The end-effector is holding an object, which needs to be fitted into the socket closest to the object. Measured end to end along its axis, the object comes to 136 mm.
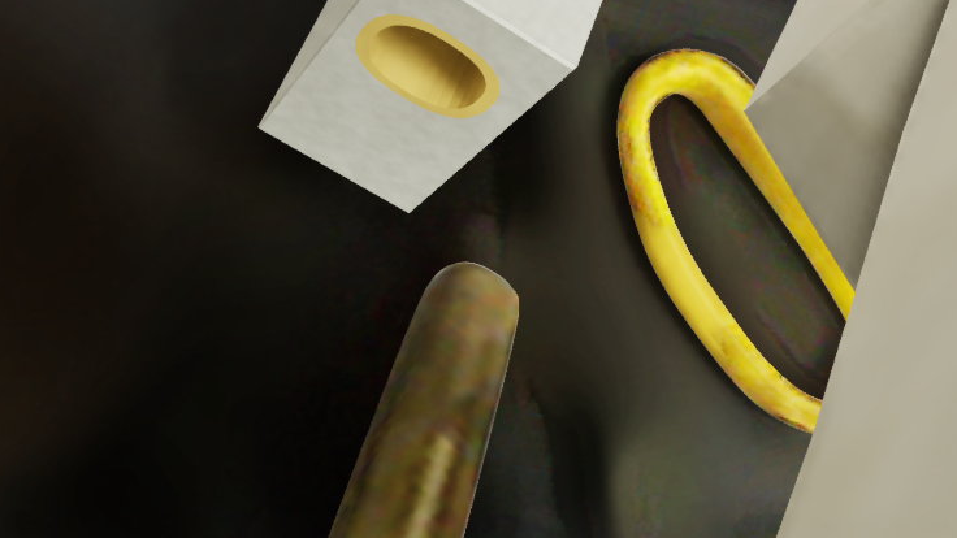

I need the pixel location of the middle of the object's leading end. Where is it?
[477, 286]
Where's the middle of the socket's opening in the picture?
[427, 68]
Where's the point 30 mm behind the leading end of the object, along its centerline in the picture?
[415, 479]
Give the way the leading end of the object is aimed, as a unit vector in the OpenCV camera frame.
[0.15, -0.64, 0.75]
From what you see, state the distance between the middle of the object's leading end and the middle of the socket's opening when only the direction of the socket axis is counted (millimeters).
26.7 mm
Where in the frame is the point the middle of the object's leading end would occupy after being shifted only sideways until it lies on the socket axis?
[353, 225]
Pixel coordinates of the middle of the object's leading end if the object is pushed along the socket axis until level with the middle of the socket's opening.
[538, 127]
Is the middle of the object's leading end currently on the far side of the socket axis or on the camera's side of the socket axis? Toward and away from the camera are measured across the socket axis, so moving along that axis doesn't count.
Far side
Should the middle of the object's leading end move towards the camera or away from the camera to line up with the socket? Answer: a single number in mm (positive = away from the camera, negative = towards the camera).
-2.5
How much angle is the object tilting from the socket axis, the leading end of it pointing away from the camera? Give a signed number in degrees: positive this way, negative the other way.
14
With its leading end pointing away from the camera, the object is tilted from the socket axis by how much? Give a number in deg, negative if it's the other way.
14
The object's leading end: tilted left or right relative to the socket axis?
Left
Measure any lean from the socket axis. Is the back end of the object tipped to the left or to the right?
right
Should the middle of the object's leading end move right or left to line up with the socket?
Left
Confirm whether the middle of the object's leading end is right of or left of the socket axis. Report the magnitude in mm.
Right, 17.3 mm
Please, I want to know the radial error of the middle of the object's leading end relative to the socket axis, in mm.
17.5 mm
